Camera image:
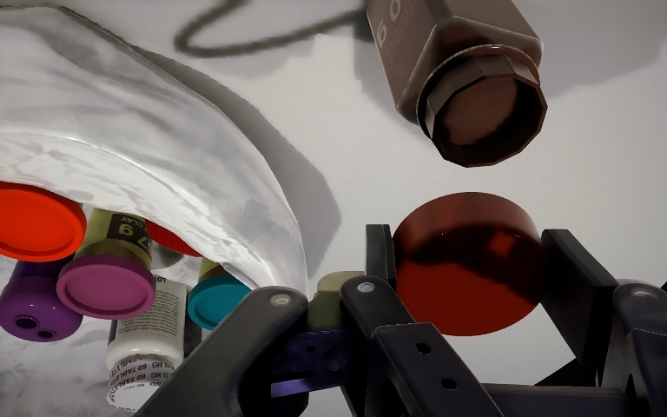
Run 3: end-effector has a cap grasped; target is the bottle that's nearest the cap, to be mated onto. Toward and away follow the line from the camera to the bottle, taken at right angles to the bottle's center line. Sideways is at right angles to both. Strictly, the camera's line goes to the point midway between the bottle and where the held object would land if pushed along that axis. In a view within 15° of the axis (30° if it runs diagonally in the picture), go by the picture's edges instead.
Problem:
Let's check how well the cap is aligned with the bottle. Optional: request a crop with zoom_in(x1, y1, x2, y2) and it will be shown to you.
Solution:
zoom_in(220, 7, 630, 417)
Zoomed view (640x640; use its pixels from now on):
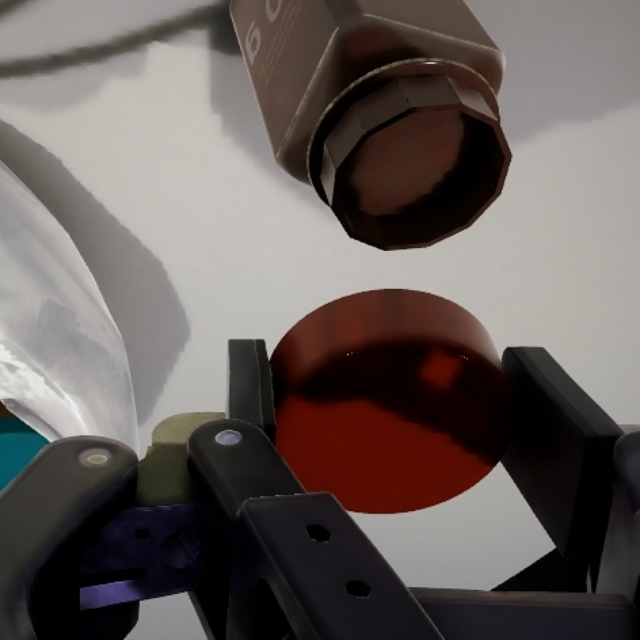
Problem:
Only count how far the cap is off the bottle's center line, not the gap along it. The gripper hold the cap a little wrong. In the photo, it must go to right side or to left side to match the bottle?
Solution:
Right side
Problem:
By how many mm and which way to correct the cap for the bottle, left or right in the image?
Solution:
22.1 mm right
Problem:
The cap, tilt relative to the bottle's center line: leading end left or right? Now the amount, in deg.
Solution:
right, 2.9°
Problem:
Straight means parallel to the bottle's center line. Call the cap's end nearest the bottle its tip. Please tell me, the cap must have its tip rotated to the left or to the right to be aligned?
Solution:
To the left.
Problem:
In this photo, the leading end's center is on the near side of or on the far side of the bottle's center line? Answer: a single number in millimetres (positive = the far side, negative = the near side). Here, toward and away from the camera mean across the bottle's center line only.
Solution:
8.7
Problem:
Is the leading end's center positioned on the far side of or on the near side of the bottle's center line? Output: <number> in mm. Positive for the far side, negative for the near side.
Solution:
8.7
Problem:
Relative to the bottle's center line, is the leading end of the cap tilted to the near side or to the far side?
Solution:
far side
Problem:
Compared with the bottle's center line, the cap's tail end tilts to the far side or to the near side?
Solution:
near side
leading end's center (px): [379, 383]
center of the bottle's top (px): [420, 183]
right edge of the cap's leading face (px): [494, 345]
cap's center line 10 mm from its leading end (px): [387, 418]
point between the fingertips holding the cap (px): [374, 383]
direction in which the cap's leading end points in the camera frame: [0.05, -0.57, 0.82]
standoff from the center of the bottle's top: 38.1 mm
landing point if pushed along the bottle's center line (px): [334, 251]
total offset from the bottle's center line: 23.7 mm
